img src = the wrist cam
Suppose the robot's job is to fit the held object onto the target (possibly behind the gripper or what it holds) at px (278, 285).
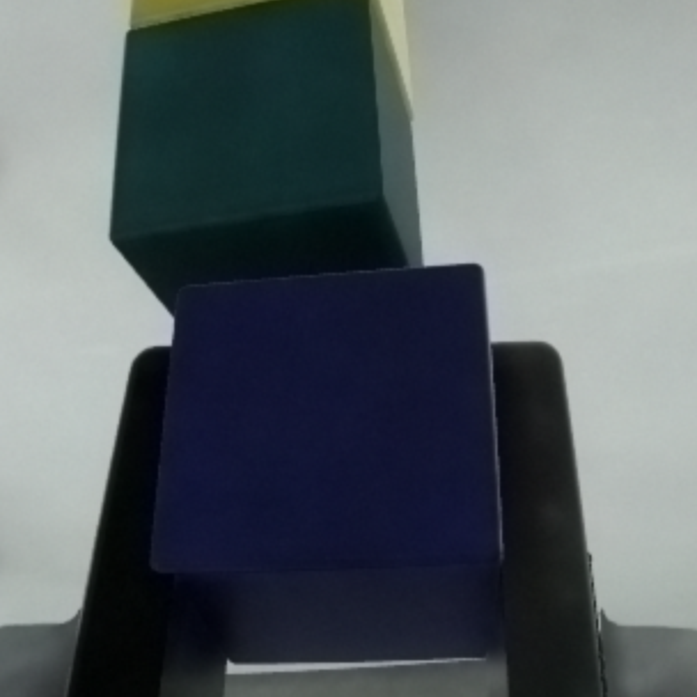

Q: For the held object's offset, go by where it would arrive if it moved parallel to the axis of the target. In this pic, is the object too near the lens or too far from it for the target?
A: Too near
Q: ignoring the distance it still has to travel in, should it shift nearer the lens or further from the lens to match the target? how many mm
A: further from the lens, 3 mm
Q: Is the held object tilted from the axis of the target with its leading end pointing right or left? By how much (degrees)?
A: Right, 3°
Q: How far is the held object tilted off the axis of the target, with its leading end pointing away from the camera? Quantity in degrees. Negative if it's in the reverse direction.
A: +7
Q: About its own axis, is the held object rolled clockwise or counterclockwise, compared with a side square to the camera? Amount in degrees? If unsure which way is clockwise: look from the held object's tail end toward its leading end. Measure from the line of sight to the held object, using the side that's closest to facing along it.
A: Counterclockwise, 9°
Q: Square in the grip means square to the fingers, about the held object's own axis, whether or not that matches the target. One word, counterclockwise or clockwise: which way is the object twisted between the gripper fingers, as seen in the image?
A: counterclockwise
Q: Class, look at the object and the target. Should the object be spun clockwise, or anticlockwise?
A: anticlockwise
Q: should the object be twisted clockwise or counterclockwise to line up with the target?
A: counterclockwise
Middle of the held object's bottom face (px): (349, 351)
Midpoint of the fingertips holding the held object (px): (351, 408)
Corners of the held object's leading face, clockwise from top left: (175, 282), (484, 257), (495, 409), (243, 425)
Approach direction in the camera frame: [-0.01, -0.91, 0.41]
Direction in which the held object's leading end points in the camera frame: [0.04, -0.85, 0.52]
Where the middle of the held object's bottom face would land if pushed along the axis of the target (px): (346, 269)
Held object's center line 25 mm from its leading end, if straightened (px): (359, 625)
